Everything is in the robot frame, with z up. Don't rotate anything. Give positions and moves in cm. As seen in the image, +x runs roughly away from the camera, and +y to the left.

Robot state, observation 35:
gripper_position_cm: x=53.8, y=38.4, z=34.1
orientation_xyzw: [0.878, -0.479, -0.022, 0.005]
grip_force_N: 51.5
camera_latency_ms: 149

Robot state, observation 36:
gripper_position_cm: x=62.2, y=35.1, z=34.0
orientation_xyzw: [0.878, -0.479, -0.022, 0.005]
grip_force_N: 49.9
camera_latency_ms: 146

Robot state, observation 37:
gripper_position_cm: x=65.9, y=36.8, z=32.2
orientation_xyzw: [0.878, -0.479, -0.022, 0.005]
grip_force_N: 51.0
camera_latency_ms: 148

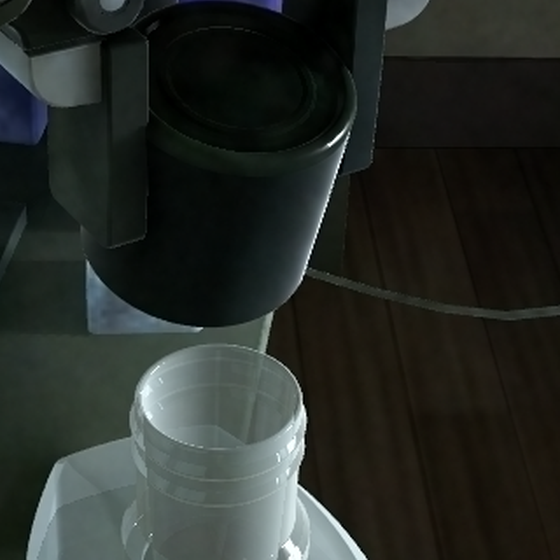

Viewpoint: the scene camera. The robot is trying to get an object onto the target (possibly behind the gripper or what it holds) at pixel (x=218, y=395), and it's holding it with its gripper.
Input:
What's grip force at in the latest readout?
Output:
51.0 N
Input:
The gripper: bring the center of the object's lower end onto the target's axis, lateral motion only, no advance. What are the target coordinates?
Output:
x=67.4, y=36.3, z=32.2
